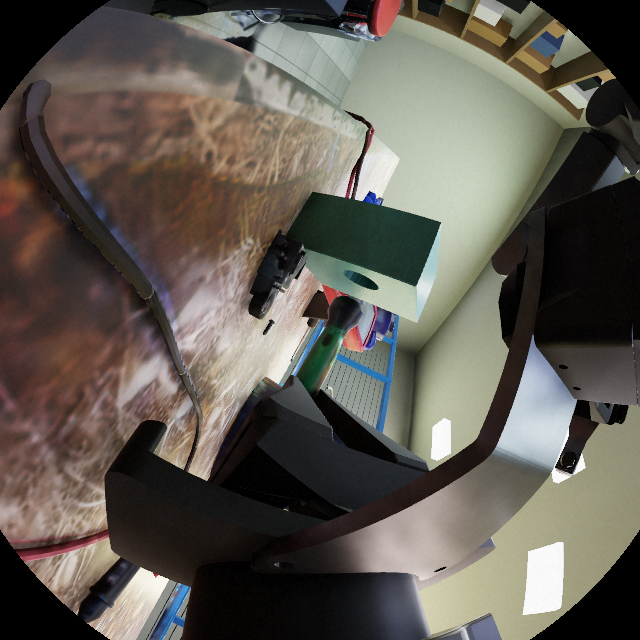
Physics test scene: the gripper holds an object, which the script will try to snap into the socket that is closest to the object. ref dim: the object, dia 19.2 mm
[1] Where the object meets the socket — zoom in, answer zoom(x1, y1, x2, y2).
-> zoom(260, 210, 460, 410)
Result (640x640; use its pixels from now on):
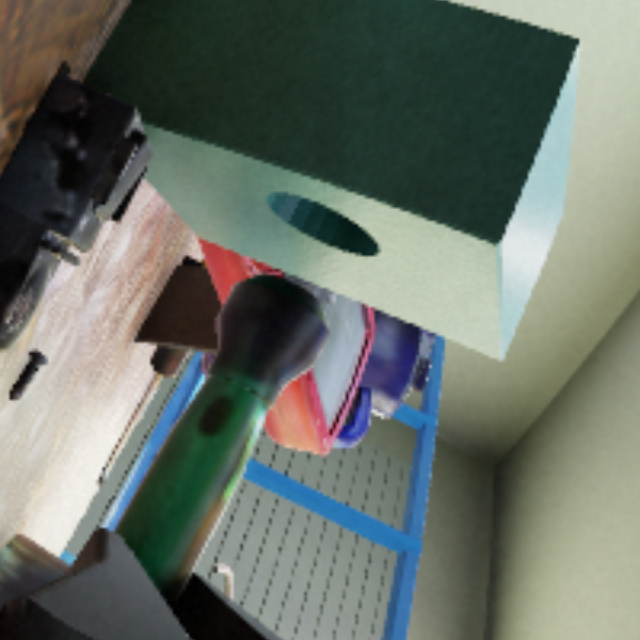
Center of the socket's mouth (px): [322, 225]
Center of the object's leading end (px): [290, 293]
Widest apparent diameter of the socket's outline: 127 px
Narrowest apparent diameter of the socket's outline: 35 px
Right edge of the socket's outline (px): [379, 253]
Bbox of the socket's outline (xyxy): [265, 192, 380, 256]

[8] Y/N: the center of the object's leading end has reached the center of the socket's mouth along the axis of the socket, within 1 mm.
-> No
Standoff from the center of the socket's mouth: 10.1 mm

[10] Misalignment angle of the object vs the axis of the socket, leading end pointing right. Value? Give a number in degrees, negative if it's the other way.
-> 1.3

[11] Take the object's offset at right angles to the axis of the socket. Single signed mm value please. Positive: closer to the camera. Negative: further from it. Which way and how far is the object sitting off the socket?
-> -13.3

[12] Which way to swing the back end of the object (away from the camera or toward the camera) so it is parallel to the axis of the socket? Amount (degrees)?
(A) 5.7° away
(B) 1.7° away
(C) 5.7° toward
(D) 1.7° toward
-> A
